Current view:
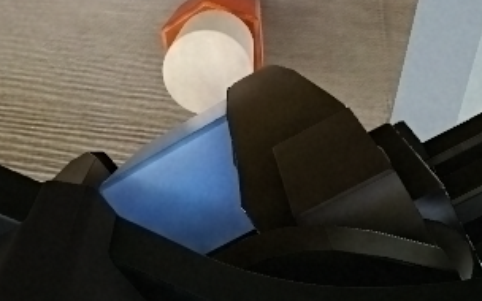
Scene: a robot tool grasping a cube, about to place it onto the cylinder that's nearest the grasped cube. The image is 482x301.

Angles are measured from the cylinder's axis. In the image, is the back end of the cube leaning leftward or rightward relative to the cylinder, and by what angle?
Leftward, 5°

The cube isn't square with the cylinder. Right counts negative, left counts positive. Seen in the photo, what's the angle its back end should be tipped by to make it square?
-5°

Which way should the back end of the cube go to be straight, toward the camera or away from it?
Away from the camera, by 14°.

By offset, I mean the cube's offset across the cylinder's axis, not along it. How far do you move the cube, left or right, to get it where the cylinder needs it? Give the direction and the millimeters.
8.6 mm left

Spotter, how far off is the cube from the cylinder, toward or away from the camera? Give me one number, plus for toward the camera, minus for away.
-8.8 mm

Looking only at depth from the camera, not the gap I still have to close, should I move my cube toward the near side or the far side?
Toward the near side.

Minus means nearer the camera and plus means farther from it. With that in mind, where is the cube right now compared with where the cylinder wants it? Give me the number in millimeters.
+8.8 mm
